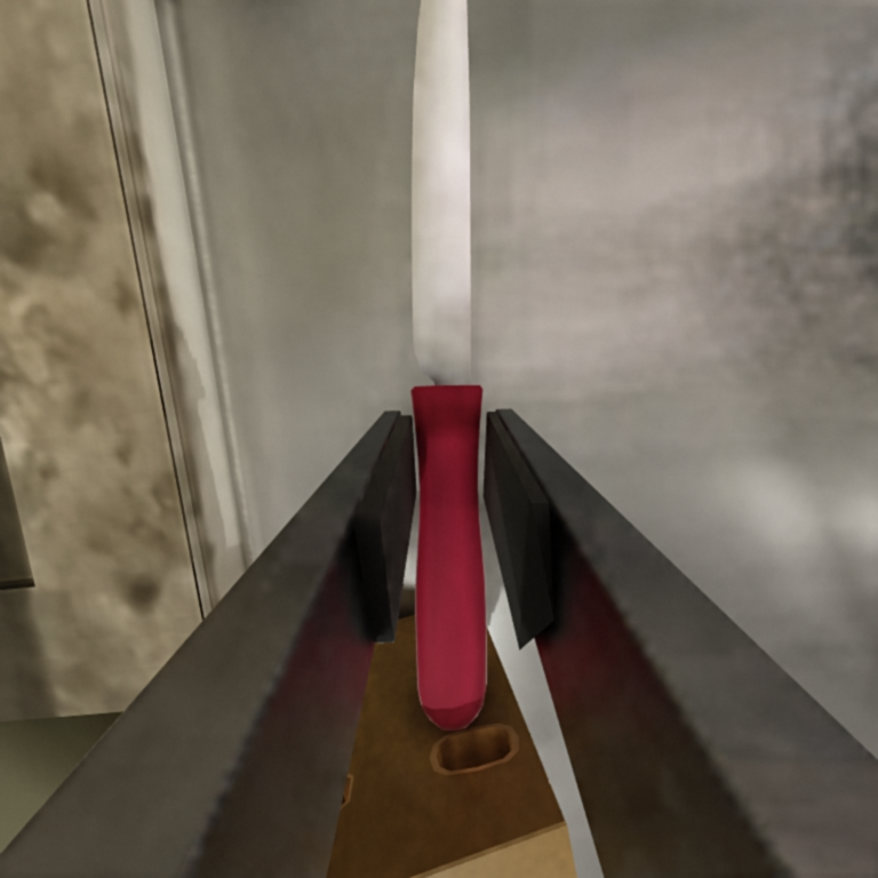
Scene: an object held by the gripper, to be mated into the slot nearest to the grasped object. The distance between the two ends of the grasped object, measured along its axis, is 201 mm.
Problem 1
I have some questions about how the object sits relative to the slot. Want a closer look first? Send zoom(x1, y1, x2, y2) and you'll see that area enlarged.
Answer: zoom(310, 450, 650, 790)
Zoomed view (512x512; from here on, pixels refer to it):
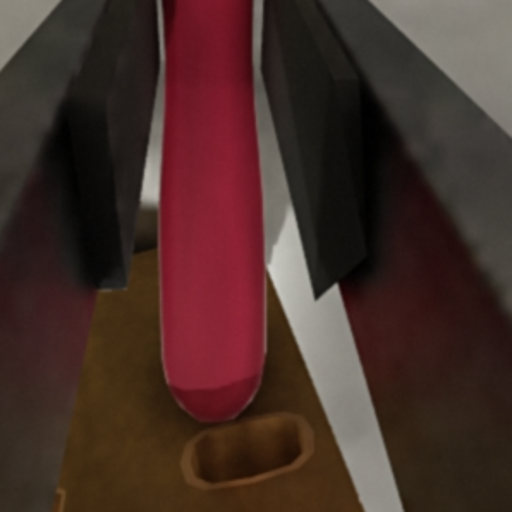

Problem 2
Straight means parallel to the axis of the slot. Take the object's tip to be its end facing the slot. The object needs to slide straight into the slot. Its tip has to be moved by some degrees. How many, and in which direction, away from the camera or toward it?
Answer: 6 degrees, toward the camera.

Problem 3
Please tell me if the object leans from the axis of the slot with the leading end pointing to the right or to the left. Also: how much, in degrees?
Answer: left, 10°

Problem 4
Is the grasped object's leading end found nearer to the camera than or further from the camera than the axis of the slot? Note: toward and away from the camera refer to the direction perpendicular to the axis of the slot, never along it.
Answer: further

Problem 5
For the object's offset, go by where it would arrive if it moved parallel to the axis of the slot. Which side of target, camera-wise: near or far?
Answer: Far.
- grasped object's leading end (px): (215, 410)
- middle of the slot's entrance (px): (247, 448)
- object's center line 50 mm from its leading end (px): (212, 180)
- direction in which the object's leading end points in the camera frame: [0.02, 0.99, 0.15]
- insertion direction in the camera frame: [0.20, 0.98, 0.07]
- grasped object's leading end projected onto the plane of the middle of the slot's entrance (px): (219, 428)
